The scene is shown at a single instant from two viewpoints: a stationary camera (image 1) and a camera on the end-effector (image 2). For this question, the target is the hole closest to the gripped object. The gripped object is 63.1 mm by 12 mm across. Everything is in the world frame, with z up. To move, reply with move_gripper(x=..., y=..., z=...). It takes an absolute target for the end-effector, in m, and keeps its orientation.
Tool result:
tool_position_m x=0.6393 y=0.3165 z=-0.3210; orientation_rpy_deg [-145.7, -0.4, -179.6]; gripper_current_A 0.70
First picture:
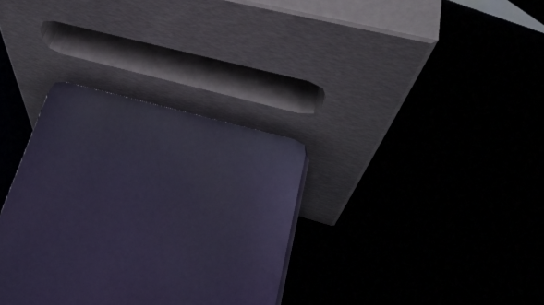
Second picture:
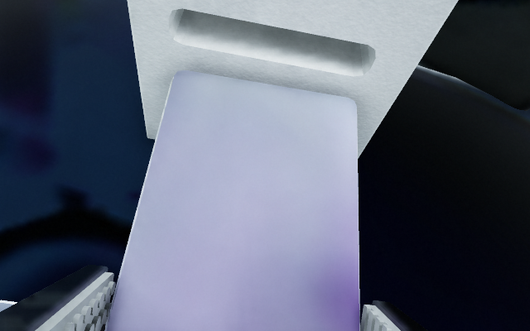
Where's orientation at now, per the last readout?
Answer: [-145.7, -0.4, -179.6]
